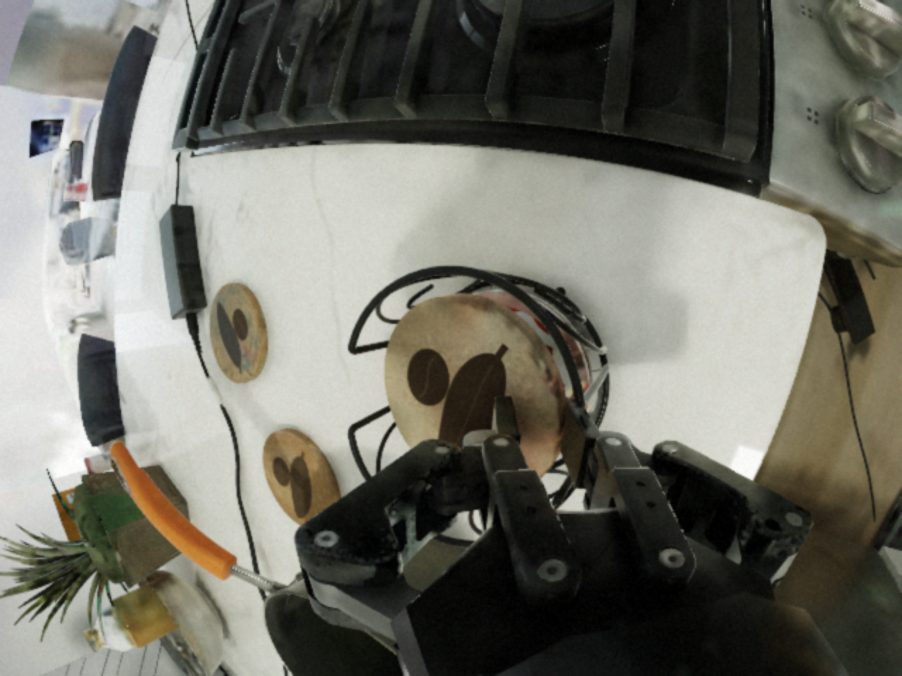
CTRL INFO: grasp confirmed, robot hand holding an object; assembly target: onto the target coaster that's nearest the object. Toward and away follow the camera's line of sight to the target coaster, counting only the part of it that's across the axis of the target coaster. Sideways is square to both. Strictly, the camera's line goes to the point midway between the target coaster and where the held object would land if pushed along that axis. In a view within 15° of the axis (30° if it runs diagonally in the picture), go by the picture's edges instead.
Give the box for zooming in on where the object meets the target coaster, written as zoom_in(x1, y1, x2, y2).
zoom_in(300, 230, 620, 550)
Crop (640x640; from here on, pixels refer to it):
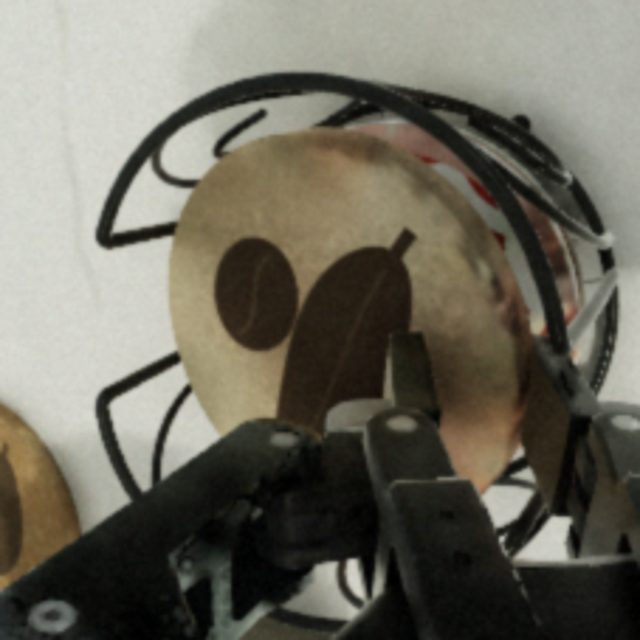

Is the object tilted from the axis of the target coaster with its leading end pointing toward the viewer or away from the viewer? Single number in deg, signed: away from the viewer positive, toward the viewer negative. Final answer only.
-12

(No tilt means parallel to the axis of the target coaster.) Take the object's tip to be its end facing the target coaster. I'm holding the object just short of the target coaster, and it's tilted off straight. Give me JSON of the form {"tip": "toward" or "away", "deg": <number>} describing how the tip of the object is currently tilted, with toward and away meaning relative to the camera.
{"tip": "toward", "deg": 12}

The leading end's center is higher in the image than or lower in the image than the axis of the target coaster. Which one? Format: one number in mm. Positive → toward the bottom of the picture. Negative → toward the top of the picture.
-1

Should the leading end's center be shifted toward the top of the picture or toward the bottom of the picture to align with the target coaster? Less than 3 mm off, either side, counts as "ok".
ok

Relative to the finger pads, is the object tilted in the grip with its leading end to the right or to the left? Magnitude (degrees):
right, 36°

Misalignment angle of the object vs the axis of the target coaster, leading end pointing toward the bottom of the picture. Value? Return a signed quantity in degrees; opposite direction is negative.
0
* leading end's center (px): (341, 335)
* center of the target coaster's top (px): (388, 312)
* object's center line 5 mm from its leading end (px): (328, 342)
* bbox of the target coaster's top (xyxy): [229, 122, 578, 484]
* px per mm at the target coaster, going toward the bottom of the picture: 3.7
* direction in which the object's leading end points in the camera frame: [0.62, -0.22, 0.76]
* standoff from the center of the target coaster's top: 29 mm
